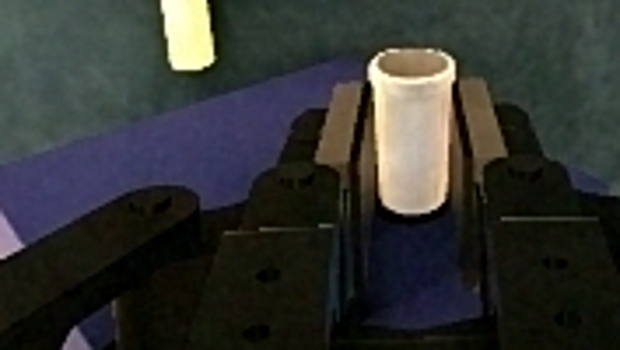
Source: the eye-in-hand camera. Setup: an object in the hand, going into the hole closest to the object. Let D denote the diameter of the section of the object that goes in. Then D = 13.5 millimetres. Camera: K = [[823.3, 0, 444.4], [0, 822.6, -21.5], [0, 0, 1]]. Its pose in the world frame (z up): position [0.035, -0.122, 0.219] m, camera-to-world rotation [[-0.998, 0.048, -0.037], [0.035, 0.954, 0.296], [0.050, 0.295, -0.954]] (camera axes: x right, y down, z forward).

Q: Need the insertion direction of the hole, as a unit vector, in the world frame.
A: [0.02, 1.00, 0.00]
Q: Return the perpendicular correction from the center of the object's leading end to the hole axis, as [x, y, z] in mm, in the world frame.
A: [0.5, 0.0, -5.4]
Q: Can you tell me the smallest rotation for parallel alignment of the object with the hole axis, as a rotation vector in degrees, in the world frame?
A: [2, 0, 1]
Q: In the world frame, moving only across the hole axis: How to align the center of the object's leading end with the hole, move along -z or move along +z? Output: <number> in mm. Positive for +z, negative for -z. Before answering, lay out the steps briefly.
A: Move right ≈ -0.5 mm, along [-1.00, 0.02, 0.00]
Move to the far side ≈ 5.4 mm, along [0.00, 0.00, -1.00]
z: -0.5 × 0.0 + 5.4 × -1.0 = -5.4 mm
So: -5.4
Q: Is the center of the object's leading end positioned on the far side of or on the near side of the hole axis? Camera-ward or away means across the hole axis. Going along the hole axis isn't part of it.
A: Near side
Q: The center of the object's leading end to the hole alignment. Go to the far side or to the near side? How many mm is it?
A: Far side, 5.4 mm
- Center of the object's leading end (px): (413, 196)
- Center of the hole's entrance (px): (410, 202)
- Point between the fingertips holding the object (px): (411, 144)
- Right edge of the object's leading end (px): (446, 195)
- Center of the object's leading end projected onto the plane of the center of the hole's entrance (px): (413, 218)
